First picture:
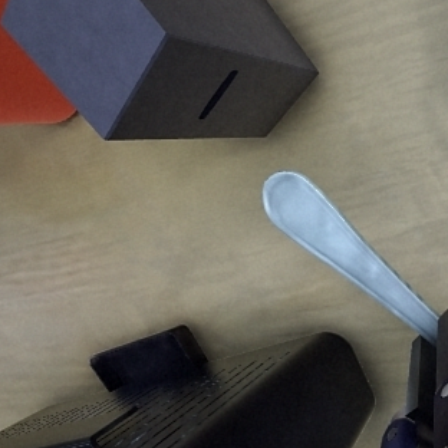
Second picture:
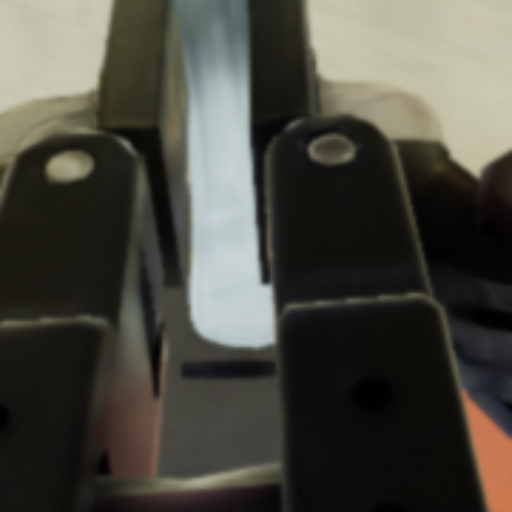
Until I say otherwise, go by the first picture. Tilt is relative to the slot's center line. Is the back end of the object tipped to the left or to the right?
right

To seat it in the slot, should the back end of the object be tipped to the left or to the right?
left

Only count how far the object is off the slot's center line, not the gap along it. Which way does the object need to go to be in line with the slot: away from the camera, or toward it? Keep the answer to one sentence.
It needs to go away from the camera.

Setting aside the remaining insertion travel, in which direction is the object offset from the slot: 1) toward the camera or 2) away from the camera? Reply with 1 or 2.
1

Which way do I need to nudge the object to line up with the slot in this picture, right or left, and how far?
Right, 5 mm

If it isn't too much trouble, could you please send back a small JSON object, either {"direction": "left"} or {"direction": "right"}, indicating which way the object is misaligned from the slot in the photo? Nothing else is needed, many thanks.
{"direction": "left"}
